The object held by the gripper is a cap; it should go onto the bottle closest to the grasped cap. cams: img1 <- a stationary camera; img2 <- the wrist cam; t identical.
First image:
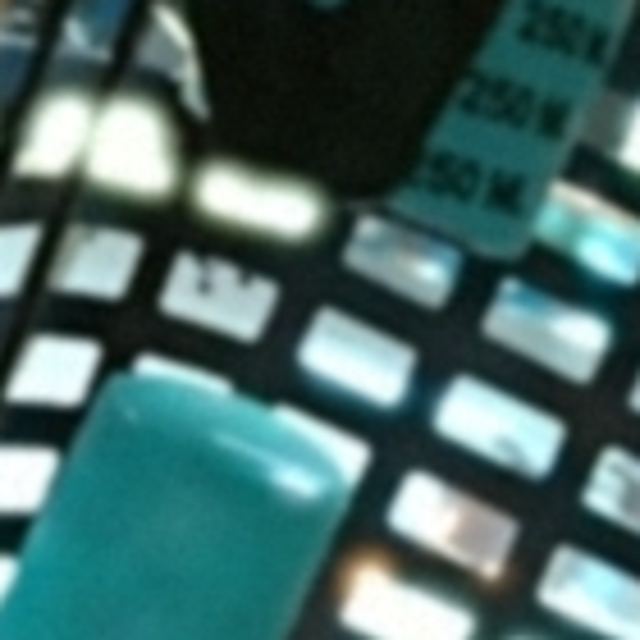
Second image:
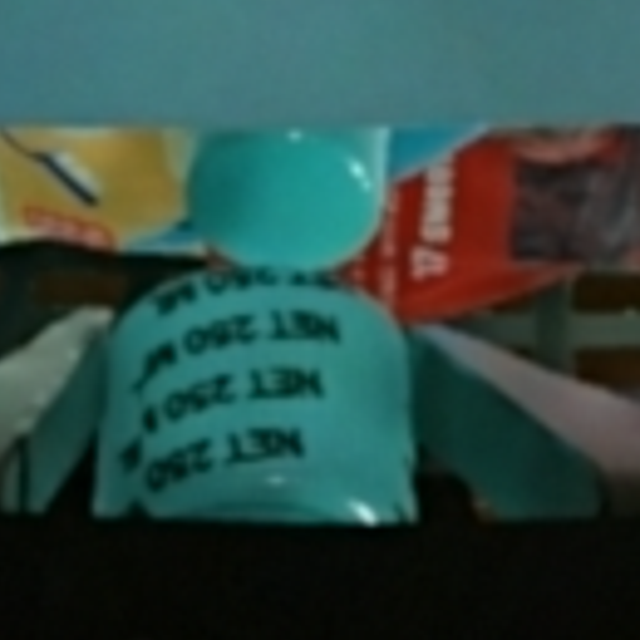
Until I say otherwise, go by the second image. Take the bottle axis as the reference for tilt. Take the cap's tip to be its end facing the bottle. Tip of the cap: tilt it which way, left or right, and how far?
5° to the right
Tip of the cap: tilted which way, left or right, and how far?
5° to the left
